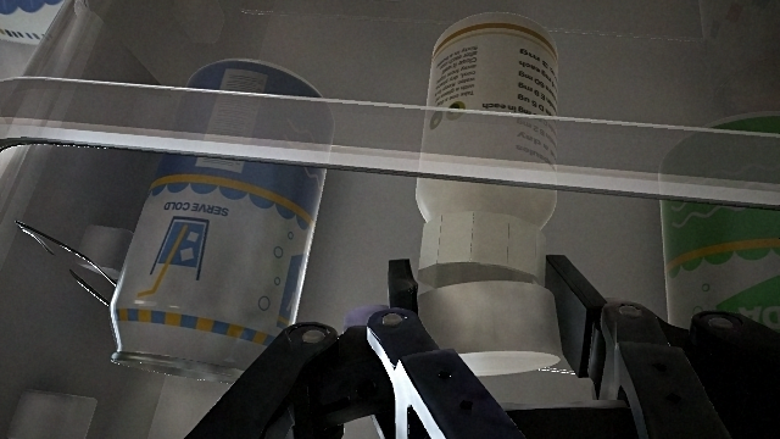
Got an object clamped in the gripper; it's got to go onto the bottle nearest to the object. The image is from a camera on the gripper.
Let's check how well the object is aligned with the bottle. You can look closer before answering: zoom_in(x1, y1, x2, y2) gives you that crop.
zoom_in(370, 180, 610, 420)
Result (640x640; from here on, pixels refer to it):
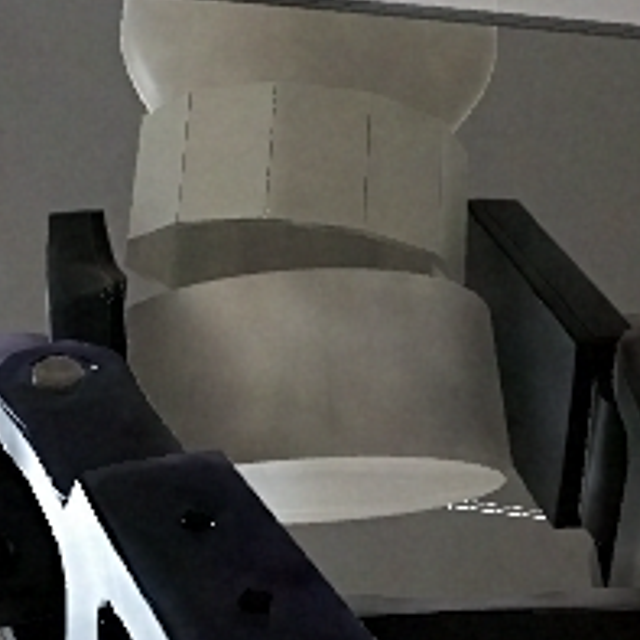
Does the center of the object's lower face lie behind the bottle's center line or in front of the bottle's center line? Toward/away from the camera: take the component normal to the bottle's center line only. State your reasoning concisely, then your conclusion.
Leading end at (290, 328), bottle at (288, 275)
Gap along the axis ≈ 4.8 mm
Pushed straight on, it lands at (293, 288)
Its miss has a component of 12.9 px away from the viewer
Scale that way ≈ 2.41 px/mm
Offset = 12.9 / 2.41 = 5.4 mm
So: Behind
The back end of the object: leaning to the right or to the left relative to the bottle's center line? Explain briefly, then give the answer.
Leading end at (290, 328)
10 mm back along its center line: (299, 416)
If it were straight, that would be at (283, 416)
The difference has a component of 15.5 px to the right
At about 9.06 px/mm, that's 15.5 / 9.06 = 1.7 mm
Its back end leans asin(1.7 / 10) = 10° that way, so its leading end points to the left
So: Right
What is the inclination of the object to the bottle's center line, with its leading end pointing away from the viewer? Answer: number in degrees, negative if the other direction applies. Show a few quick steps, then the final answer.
If it were straight, the object would be seen about 76° from end-on
It's seen about 74° from end-on
Its back end leans 76 - 74 = 2° toward the viewer, so its leading end points away from the viewer
So: +2
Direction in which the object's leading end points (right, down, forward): [-0.03, -0.90, 0.43]
